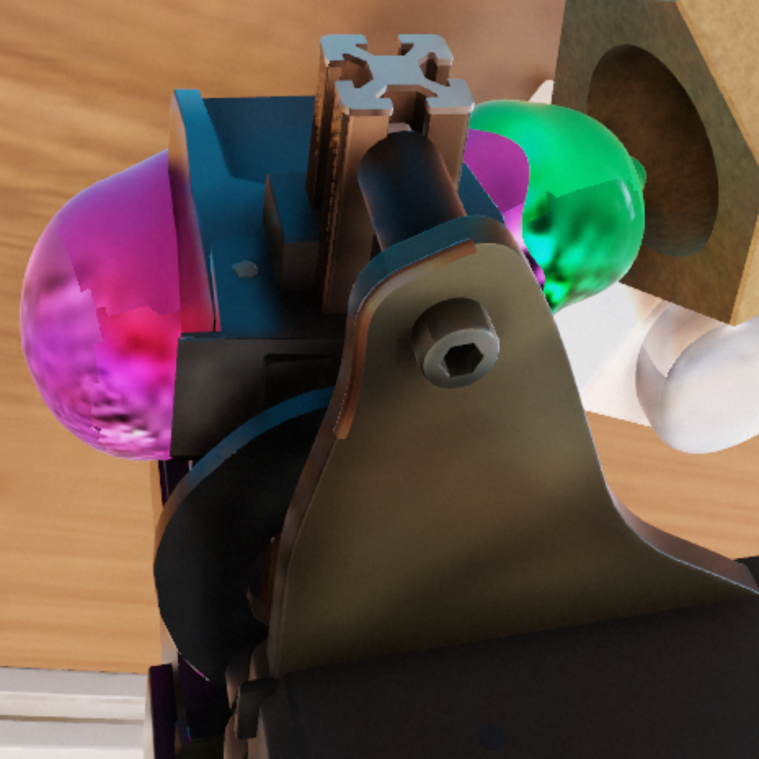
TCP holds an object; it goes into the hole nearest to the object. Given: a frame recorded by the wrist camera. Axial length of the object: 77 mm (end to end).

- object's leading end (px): (640, 173)
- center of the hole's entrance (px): (645, 152)
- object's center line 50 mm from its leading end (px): (274, 279)
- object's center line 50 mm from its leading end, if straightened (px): (282, 309)
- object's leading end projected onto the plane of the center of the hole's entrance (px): (652, 168)
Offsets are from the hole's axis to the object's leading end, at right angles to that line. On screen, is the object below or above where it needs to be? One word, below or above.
below
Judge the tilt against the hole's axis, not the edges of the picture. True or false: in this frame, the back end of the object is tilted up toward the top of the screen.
True
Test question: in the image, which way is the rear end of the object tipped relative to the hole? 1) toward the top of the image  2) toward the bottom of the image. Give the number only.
1
